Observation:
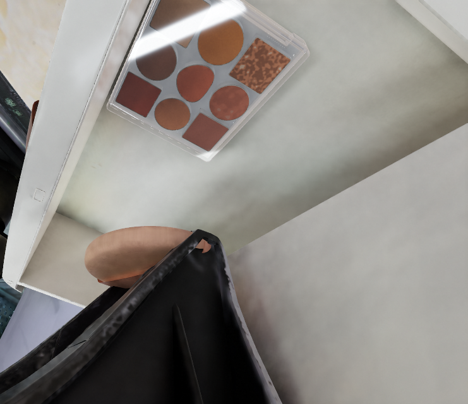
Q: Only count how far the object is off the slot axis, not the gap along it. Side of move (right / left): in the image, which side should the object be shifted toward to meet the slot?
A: Left

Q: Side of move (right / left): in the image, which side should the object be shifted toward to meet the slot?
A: Left

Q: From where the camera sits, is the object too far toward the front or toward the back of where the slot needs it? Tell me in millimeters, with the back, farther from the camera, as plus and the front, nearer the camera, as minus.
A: -6.4 mm

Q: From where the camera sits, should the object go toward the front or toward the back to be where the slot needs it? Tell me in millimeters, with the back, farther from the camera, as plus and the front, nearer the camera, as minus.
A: +6.4 mm

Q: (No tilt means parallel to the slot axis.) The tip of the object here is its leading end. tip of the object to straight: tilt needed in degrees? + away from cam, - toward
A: +7°

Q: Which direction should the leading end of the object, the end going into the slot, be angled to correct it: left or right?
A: right
